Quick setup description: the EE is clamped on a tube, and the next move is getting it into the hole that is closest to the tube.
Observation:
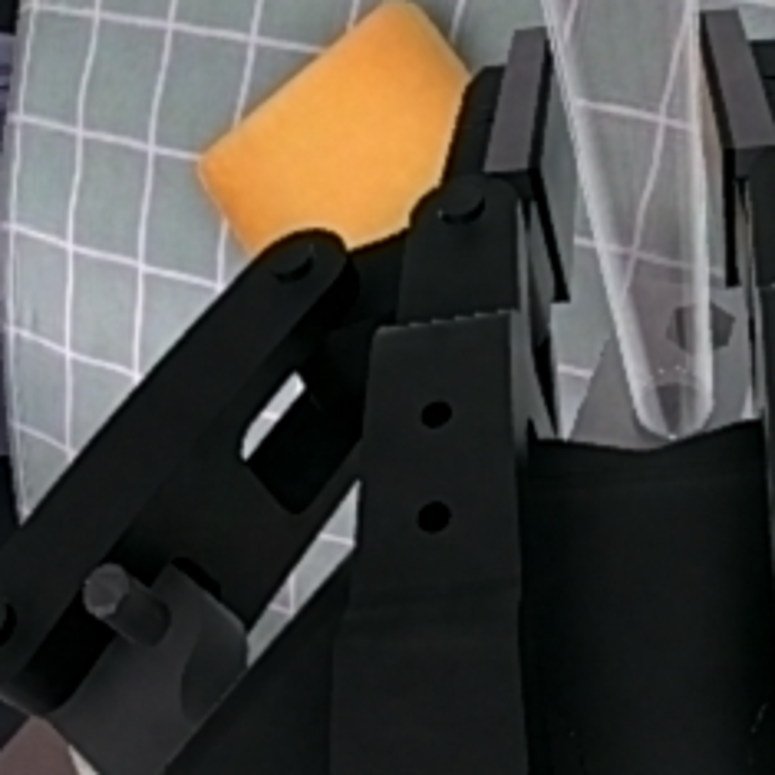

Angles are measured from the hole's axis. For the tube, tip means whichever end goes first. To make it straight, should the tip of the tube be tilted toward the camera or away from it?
The tip should be tilted 13° toward the camera.
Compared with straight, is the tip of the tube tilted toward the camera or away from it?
The tip is tilted 13° away from the camera.
